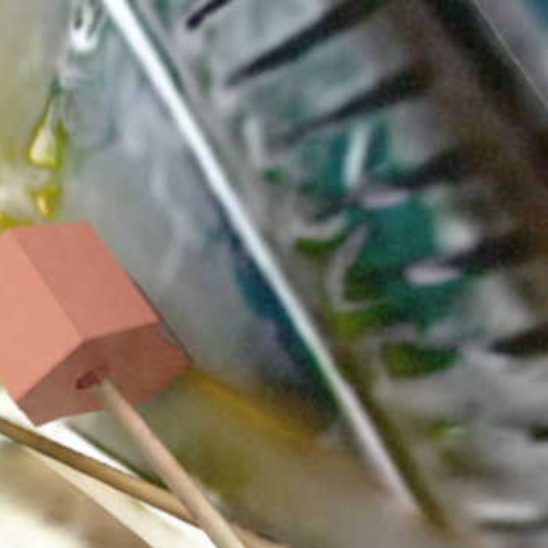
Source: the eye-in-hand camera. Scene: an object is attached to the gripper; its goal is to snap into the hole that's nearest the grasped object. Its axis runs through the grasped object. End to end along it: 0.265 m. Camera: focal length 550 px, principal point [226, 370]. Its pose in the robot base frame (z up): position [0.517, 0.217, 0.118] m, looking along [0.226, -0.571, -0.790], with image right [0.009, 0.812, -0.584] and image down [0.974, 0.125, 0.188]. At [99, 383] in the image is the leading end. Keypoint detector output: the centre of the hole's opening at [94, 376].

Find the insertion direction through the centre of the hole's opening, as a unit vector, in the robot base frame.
[-0.72, -0.70, 0.00]

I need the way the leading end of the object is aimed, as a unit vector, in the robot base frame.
[-0.69, -0.72, 0.10]

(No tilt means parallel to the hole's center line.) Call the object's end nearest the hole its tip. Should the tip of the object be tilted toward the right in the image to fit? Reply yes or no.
yes

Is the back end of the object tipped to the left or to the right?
right
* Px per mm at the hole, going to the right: 4.6
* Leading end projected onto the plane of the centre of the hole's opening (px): [95, 376]
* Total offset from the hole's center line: 0.3 mm
